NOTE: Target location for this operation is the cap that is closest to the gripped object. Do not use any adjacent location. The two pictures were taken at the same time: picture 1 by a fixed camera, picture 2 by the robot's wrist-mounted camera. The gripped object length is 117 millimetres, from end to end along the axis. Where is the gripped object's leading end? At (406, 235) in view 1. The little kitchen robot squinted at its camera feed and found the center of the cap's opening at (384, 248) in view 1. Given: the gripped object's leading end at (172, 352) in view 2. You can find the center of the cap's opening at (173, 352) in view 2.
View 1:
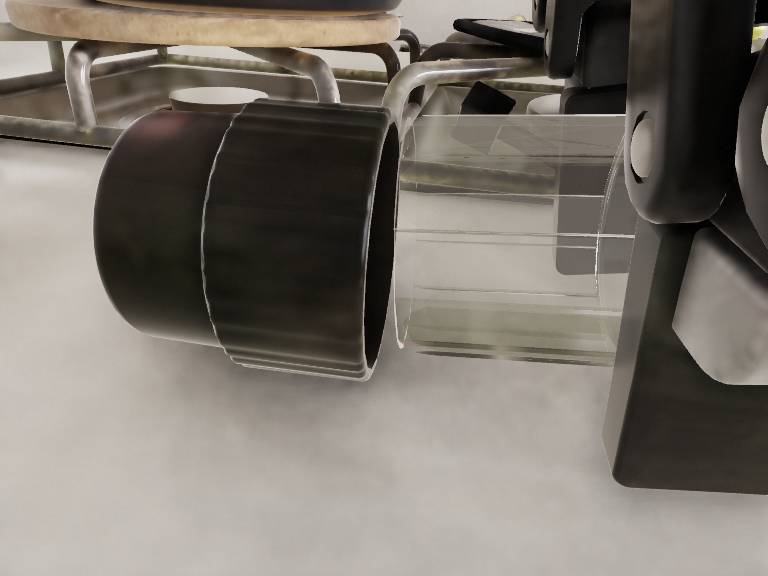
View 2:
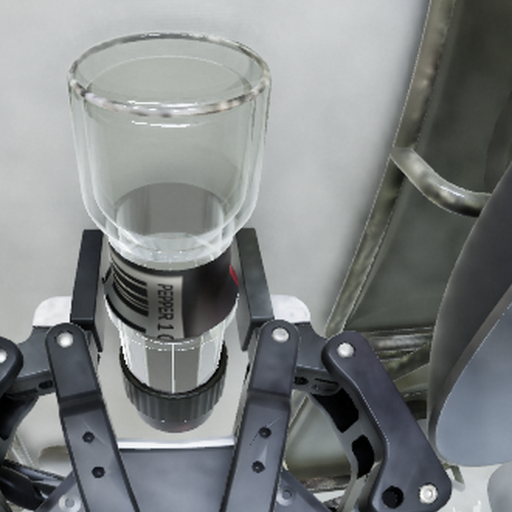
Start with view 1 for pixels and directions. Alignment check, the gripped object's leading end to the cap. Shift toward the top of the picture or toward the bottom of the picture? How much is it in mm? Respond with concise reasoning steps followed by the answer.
Leading end at (406, 235), cap at (384, 248)
Gap along the axis ≈ 3.5 mm
Pushed straight in, it lands at (385, 233)
Its miss has a component of 14.1 px toward the top of the picture
Scale that way ≈ 6.19 px/mm
Offset = 14.1 / 6.19 = 2.3 mm
Answer: 2.3 mm down

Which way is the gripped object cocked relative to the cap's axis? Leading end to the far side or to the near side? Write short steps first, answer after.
If it were straight, the gripped object would be seen about 87° from end-on
It's seen about 85° from end-on
Its back end leans 87 - 85 = 2° to the near side, so its leading end points to the far side
Answer: far side

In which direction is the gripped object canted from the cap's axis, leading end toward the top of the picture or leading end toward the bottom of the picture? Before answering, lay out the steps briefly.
Leading end at (406, 235)
30 mm back along its center line: (602, 242)
If it were straight, that would be at (599, 254)
The difference has a component of 11.8 px toward the top of the picture
At about 6.56 px/mm, that's 11.8 / 6.56 = 1.8 mm
Its back end leans asin(1.8 / 30) = 3° that way, so its leading end points toward the bottom of the picture
Answer: down
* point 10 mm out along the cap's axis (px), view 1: (445, 254)
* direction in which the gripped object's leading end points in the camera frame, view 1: [-0.99, -0.05, 0.13]
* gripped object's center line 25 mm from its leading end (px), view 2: (171, 314)
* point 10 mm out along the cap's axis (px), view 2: (173, 337)
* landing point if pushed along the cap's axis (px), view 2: (172, 357)

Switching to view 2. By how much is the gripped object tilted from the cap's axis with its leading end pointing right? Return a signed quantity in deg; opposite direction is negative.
0
